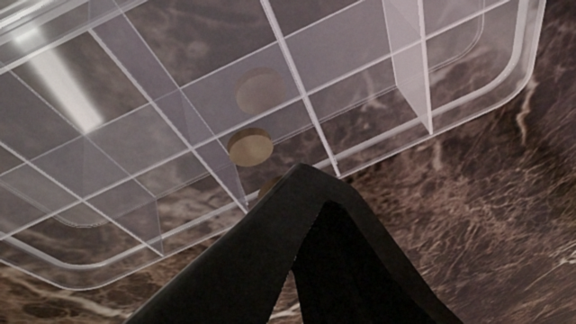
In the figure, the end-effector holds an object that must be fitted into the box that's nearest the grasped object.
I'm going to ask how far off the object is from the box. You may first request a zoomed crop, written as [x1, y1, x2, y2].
[140, 80, 370, 310]
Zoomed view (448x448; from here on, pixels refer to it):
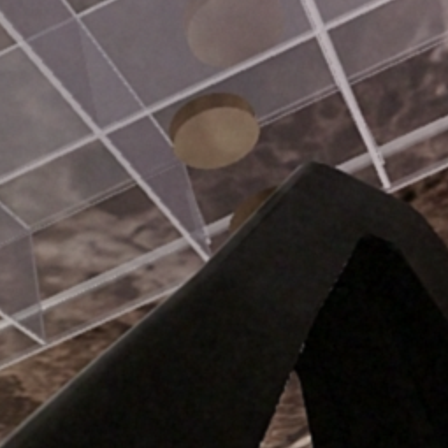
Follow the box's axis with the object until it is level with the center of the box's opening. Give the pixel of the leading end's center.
x=269, y=195
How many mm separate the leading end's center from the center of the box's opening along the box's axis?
2.5 mm
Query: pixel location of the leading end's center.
x=275, y=211
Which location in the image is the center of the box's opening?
x=261, y=164
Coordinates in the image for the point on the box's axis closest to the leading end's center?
x=267, y=181
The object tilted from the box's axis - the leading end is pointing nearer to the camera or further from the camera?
further
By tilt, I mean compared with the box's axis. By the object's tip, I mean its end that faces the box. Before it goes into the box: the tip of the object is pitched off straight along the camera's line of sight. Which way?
Away from the lens
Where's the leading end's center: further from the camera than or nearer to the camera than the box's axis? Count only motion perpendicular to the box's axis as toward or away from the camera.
further
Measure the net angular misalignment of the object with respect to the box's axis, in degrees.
4 deg
